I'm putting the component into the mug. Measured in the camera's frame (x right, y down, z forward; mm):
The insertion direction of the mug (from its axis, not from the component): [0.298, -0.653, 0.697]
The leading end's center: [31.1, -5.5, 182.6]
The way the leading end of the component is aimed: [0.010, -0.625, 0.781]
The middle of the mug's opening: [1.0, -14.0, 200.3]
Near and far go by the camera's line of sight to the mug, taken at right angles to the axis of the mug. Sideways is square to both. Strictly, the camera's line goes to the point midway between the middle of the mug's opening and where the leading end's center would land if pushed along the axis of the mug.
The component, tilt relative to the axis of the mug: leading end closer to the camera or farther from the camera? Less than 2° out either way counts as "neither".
farther
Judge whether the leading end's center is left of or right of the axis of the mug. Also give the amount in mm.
right, 32 mm
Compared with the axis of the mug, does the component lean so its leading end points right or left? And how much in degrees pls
left, 15°
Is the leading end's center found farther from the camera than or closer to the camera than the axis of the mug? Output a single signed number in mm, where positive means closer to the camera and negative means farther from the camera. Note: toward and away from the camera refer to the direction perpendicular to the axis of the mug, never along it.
13
